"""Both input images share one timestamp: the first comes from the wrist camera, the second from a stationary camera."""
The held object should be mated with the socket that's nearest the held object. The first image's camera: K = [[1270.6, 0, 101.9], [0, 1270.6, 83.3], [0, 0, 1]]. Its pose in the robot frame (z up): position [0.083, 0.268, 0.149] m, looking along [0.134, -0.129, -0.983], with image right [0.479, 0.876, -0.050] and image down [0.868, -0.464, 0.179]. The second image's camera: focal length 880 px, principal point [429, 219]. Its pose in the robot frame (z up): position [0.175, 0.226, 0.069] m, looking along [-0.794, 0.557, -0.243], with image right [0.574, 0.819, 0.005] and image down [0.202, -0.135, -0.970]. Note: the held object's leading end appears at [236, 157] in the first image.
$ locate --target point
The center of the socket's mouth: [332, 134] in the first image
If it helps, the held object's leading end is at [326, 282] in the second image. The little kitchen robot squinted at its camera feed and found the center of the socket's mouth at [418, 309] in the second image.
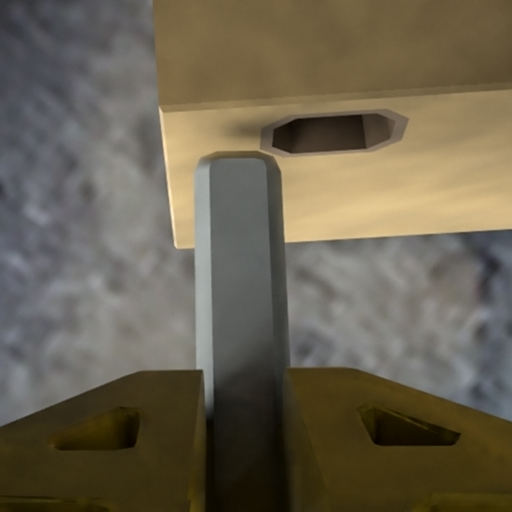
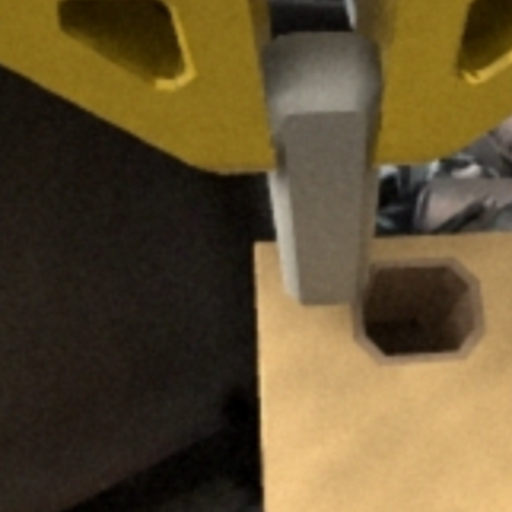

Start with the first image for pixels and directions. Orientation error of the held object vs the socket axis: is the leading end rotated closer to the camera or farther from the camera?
Farther
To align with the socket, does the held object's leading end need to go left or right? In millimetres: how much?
Right, 8.3 mm
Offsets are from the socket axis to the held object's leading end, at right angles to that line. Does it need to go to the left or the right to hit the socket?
right
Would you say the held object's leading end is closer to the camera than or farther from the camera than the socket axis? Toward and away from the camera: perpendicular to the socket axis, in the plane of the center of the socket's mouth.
Closer
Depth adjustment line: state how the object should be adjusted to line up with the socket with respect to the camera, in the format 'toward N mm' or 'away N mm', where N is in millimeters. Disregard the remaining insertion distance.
away 3.1 mm
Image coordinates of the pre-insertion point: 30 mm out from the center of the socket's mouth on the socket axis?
[376, 497]
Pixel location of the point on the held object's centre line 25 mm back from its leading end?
[245, 460]
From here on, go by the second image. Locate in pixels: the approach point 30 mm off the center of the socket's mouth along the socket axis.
[489, 185]
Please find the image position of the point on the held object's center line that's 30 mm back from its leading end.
[322, 106]
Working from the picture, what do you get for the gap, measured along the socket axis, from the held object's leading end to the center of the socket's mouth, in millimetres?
2.5 mm
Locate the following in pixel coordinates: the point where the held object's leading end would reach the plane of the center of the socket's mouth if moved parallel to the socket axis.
[324, 290]
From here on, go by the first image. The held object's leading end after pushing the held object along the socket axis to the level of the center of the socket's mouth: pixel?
[234, 130]
